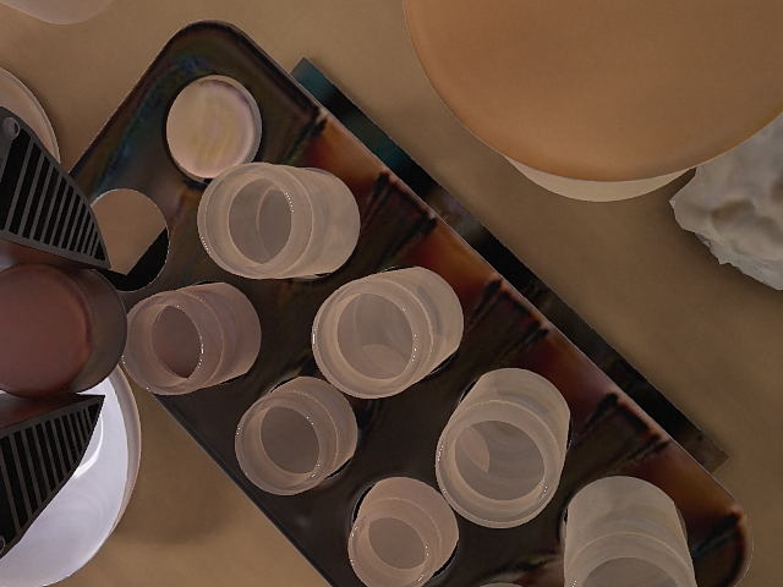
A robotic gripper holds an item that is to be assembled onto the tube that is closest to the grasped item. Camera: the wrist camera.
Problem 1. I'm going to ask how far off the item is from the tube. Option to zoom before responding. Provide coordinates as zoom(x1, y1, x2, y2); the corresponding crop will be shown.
zoom(0, 130, 340, 470)
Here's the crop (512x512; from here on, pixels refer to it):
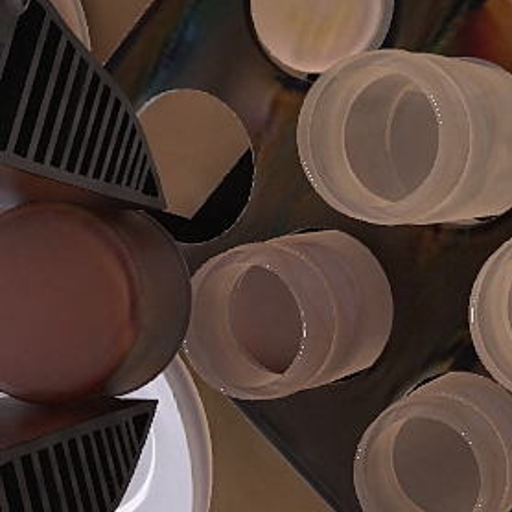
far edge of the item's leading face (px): (9, 318)
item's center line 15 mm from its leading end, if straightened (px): (31, 311)
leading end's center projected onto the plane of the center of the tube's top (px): (177, 286)
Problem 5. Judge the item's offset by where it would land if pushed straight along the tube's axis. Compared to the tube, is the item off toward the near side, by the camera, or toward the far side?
Toward the far side, 11 mm.
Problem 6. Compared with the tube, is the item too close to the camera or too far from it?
Too far
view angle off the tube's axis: 32 degrees
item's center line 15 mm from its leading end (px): (43, 302)
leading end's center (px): (100, 299)
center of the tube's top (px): (243, 325)
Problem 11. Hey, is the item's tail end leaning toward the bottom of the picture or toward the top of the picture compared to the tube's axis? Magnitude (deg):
up, 4 degrees
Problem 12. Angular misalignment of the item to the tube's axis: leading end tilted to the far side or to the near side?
far side
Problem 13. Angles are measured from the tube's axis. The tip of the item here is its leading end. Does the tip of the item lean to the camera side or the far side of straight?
It leans to the far side, by 8°.
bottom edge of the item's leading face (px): (118, 397)
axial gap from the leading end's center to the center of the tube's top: 20 mm
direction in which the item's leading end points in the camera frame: [0.12, 0.02, 0.99]
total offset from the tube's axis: 14 mm
